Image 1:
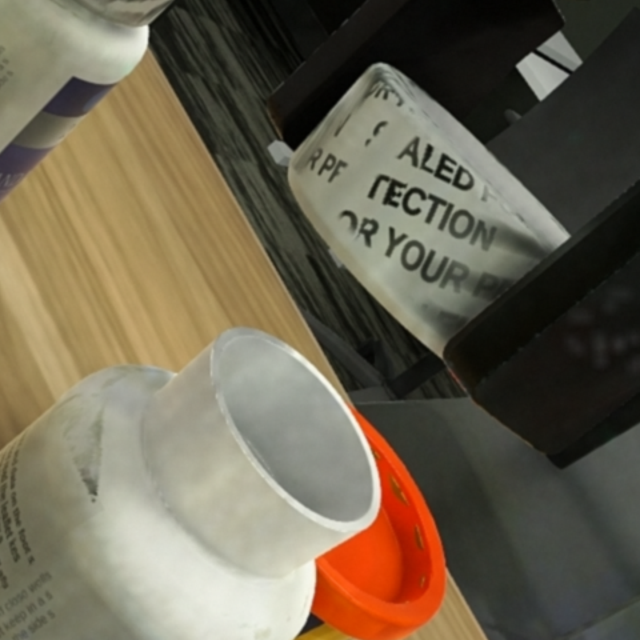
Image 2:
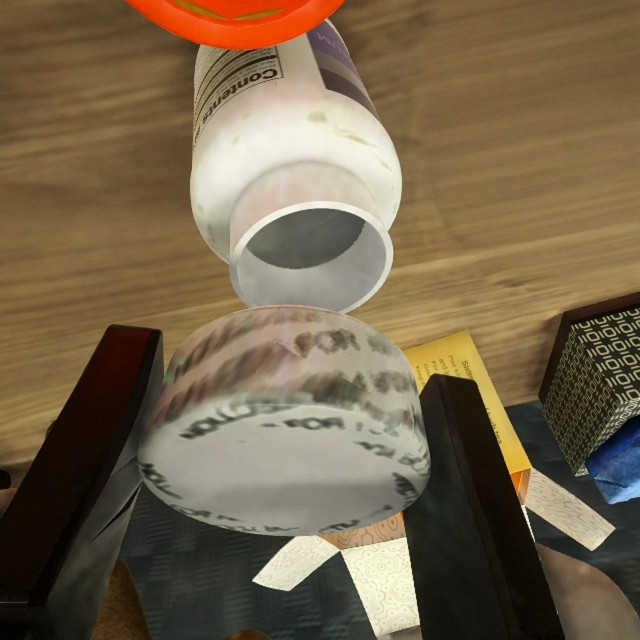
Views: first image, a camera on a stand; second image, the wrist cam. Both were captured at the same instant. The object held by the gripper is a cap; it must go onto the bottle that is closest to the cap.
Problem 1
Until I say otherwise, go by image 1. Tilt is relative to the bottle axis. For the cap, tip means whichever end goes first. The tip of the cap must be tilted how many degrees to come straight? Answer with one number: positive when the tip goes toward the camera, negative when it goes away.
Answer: -9°

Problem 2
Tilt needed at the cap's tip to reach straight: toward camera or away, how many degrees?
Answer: Away, 9°

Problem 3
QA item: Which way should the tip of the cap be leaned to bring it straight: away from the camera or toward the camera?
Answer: The tip should be leaned 9° away from the camera.

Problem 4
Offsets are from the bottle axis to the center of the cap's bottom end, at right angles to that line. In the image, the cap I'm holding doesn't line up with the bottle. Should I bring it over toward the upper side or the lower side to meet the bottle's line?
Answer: lower

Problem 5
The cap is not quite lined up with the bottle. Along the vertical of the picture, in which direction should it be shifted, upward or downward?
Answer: Downward

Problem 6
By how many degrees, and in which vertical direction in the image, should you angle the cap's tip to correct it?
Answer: 7° up

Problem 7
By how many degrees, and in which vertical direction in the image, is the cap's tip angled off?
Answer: 7° down
